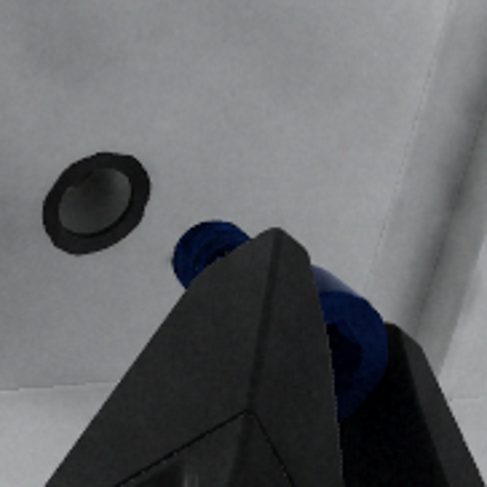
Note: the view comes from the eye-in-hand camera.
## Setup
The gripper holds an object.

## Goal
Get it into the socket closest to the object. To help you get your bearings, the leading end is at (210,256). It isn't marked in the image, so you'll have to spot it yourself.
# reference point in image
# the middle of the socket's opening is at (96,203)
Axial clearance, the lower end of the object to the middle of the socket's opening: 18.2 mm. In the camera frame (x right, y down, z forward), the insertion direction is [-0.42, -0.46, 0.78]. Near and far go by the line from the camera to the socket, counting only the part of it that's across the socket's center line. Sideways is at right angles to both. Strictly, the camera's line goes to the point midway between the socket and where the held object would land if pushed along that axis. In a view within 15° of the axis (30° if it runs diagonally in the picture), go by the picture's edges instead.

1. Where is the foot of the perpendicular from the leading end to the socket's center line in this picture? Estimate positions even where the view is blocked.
(163,294)
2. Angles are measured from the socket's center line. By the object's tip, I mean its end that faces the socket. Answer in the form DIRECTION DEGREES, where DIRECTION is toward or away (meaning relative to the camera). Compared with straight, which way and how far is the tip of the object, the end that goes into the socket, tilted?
away 14
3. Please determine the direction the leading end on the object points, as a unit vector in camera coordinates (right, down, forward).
[-0.37, -0.24, 0.90]
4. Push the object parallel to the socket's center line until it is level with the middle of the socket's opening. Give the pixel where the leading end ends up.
(139,168)
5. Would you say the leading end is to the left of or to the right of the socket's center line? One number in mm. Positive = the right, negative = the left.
6.1
